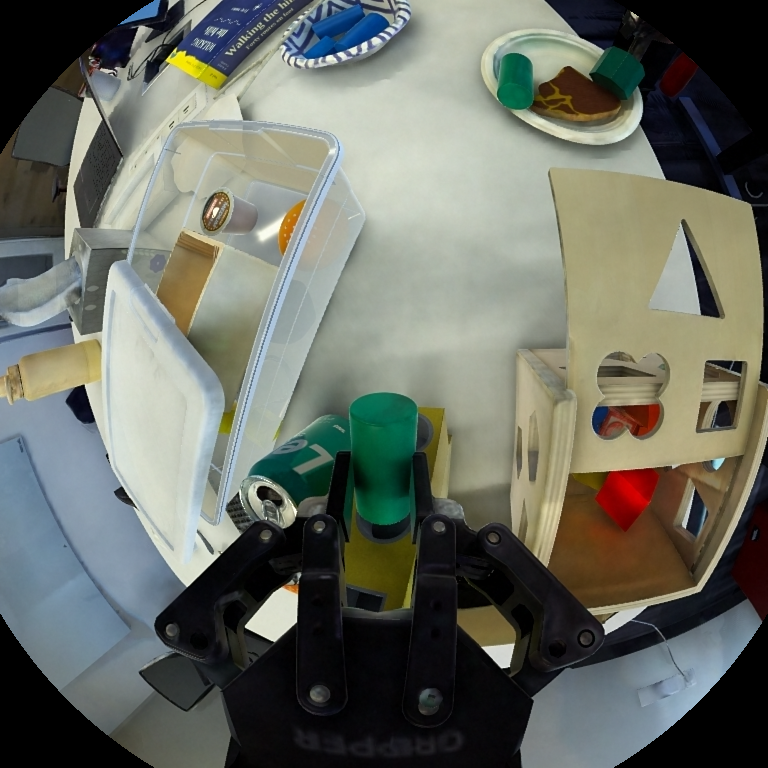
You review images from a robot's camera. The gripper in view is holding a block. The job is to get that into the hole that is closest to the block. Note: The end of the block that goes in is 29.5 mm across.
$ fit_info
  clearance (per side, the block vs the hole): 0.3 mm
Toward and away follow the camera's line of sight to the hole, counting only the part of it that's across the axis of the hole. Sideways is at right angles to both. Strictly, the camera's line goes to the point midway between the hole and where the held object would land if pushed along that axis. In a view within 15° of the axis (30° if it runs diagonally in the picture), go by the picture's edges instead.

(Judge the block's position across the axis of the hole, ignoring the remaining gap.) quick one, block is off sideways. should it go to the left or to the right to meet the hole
to the left
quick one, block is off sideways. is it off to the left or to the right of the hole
to the right
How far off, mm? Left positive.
-2.1 mm
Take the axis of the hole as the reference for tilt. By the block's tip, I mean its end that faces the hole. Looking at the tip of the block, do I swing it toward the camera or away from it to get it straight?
Away
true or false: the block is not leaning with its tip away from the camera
true
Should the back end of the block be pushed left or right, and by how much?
Left, 21°
